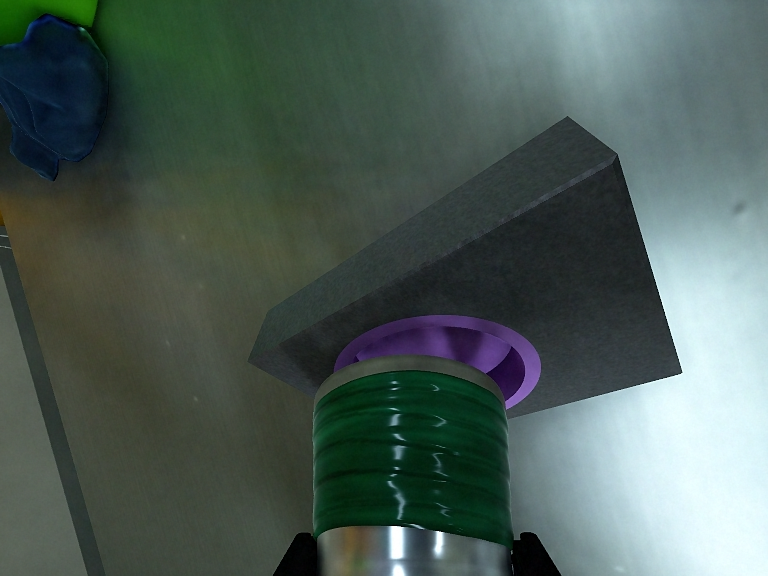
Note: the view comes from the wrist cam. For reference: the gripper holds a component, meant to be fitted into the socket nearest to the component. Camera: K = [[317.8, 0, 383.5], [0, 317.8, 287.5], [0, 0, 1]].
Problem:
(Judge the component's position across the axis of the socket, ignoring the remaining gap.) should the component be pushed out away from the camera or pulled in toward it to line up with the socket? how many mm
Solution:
pushed out away from the camera, 5 mm
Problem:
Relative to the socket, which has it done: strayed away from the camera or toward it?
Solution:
toward
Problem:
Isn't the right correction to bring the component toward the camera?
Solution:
No
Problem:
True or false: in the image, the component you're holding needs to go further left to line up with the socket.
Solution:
False
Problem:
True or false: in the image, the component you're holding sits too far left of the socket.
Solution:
True
